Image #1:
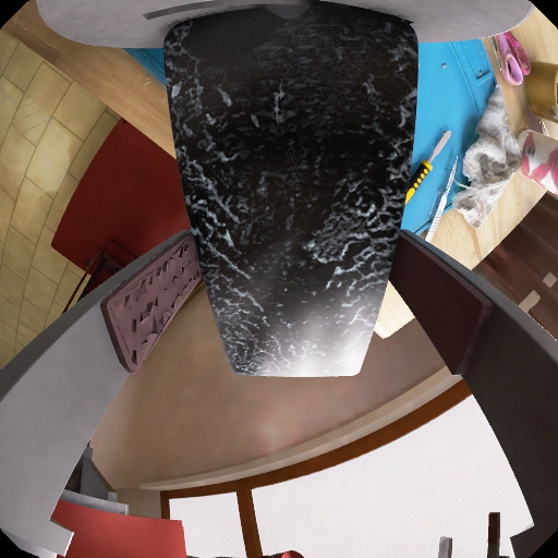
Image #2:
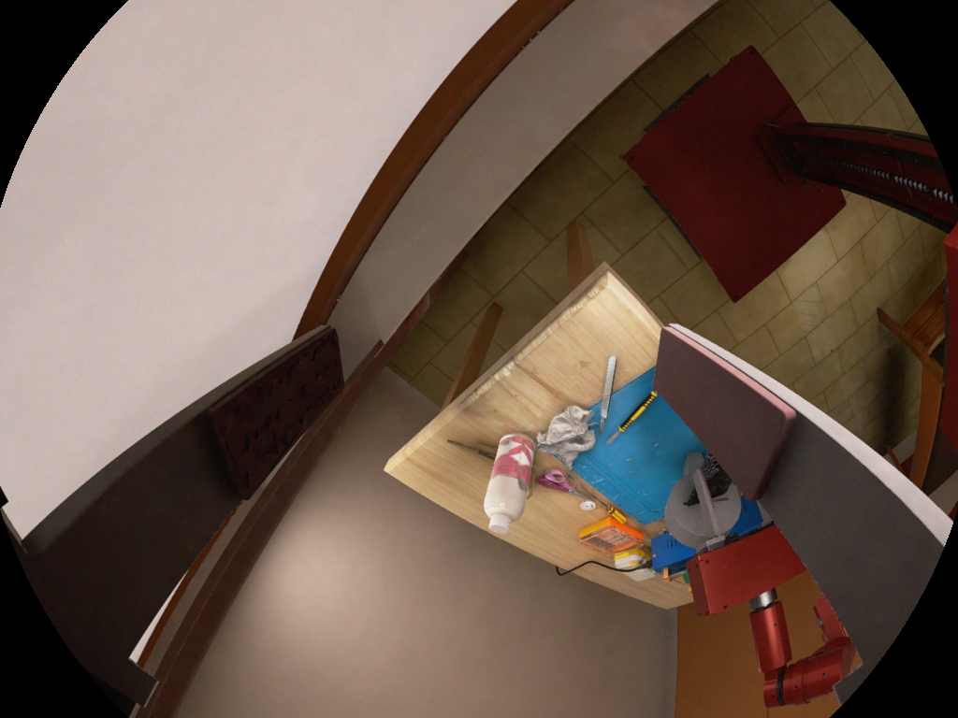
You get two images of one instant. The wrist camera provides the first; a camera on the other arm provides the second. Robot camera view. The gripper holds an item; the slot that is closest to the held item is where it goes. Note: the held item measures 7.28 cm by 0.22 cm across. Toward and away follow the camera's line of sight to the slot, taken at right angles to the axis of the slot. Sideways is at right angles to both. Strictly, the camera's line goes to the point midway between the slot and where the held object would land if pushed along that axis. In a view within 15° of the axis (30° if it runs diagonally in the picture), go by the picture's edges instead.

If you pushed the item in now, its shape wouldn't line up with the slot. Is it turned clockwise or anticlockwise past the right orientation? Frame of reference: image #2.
It's turned anticlockwise past it.
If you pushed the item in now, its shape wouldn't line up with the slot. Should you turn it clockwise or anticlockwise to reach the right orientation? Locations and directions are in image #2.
Turn it clockwise.
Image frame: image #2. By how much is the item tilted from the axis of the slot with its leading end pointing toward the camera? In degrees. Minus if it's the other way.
-1
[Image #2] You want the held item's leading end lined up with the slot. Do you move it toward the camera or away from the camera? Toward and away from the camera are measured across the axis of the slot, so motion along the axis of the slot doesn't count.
toward
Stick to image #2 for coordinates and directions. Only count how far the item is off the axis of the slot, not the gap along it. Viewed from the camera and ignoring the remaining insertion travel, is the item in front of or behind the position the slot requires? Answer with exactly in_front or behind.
behind
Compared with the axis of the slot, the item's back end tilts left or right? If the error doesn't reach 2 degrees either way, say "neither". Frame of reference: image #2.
neither
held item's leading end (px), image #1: (288, 6)
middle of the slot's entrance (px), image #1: (289, 1)
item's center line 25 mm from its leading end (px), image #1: (292, 84)
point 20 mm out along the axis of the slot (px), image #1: (292, 63)
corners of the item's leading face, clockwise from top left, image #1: (172, 23), (405, 17), (403, 19), (175, 25)
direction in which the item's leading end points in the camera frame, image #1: [-0.04, -0.79, -0.61]
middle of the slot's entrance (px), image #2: (706, 501)
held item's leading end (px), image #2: (706, 500)
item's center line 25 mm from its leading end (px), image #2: (710, 490)
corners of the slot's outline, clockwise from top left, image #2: (683, 502), (728, 497), (728, 500), (683, 505)
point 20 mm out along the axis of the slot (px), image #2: (709, 494)
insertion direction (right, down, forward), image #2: [0.20, 0.83, 0.52]
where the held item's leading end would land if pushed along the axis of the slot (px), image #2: (706, 500)
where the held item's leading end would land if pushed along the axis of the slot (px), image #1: (288, 3)
